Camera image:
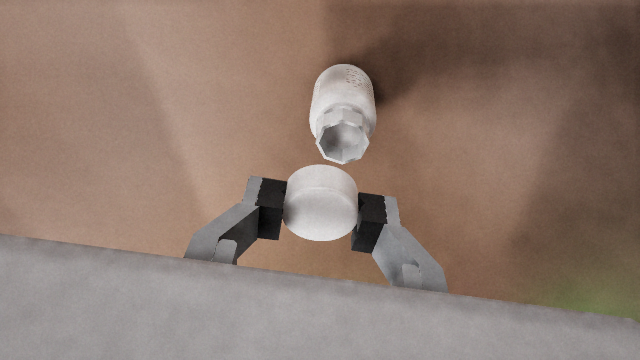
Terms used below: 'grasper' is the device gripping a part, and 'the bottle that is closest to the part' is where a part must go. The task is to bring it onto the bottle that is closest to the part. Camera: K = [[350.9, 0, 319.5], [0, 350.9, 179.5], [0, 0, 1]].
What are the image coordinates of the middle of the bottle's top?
(342, 143)

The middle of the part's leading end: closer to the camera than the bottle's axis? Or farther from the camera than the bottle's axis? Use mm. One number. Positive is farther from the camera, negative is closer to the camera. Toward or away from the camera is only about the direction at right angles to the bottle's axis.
6.7

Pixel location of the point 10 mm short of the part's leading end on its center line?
(320, 209)

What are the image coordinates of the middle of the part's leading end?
(321, 192)

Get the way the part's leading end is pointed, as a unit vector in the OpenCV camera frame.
[0.05, -0.66, 0.75]
